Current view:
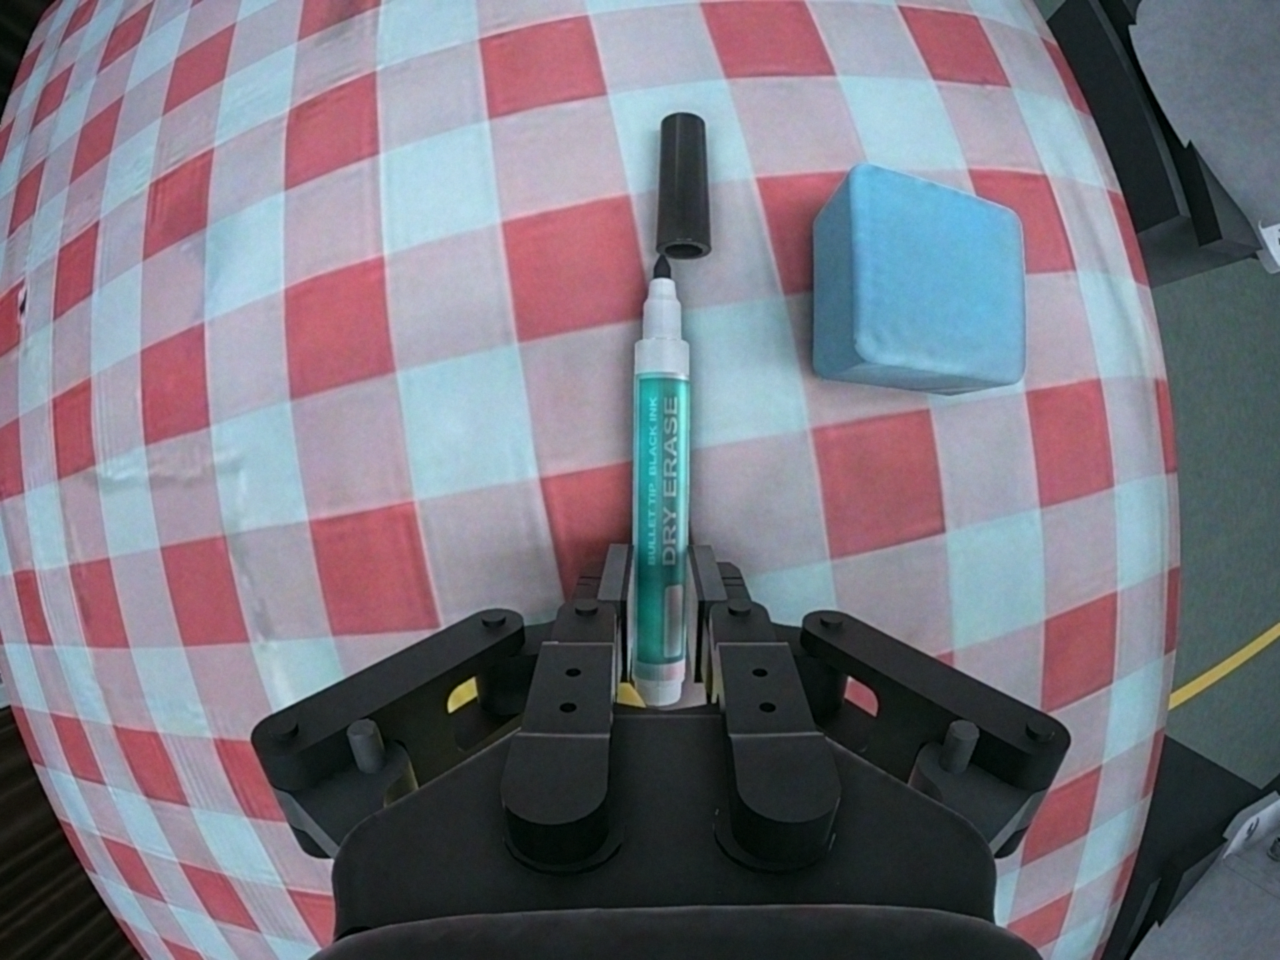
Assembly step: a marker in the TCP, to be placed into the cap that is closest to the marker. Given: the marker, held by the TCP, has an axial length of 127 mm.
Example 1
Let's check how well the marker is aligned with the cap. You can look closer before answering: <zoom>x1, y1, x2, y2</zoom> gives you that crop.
<zoom>600, 210, 760, 370</zoom>
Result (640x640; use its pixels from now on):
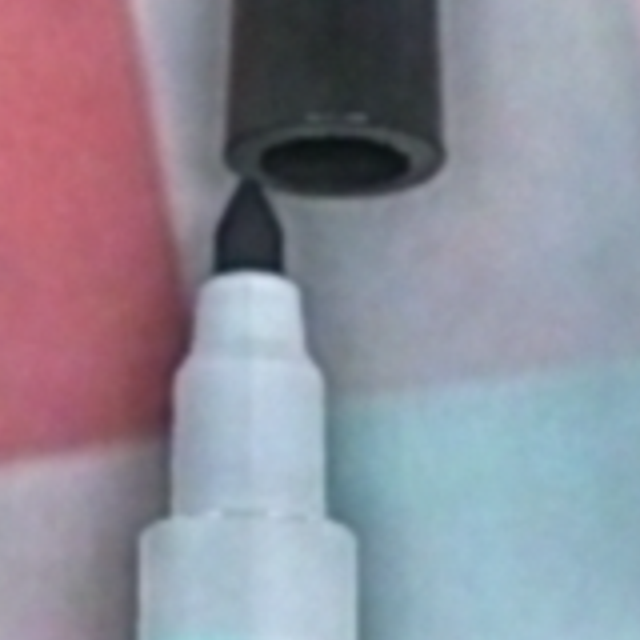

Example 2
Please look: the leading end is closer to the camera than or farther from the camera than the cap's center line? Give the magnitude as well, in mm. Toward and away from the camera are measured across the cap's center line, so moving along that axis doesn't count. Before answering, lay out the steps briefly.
Leading end at (249, 180), cap at (334, 162)
Gap along the axis ≈ 1.4 mm
Pushed straight in, it lands at (249, 161)
Its miss has a component of 0.4 px farther from the camera
Scale that way ≈ 4.8 px/mm
Offset = 0.4 / 4.8 = 0.1 mm
=> 0.1 mm farther

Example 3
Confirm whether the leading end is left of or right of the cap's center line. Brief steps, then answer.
Leading end at (249, 180), cap at (334, 162)
Gap along the axis ≈ 1.4 mm
Pushed straight in, it lands at (249, 161)
Its miss has a component of 85.6 px left
Scale that way ≈ 14.03 px/mm
Offset = 85.6 / 14.03 = 6.1 mm
=> Left

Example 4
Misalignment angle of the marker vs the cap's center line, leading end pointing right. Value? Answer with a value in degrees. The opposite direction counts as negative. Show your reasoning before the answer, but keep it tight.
Leading end at (249, 180)
30 mm back along its center line: (248, 585)
If it were straight, that would be at (244, 586)
The difference has a component of 4.3 px right
At about 14.49 px/mm, that's 4.3 / 14.49 = 0.3 mm
Its tail end leans asin(0.3 / 30) = 1° that way, so its leading end points left
=> -1

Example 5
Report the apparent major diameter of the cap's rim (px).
153

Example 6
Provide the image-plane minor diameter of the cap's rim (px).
52

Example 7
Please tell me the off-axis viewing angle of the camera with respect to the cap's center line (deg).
69

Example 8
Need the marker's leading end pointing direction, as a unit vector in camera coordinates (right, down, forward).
[0.01, -1.00, -0.03]

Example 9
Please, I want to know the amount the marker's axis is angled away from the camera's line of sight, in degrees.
69
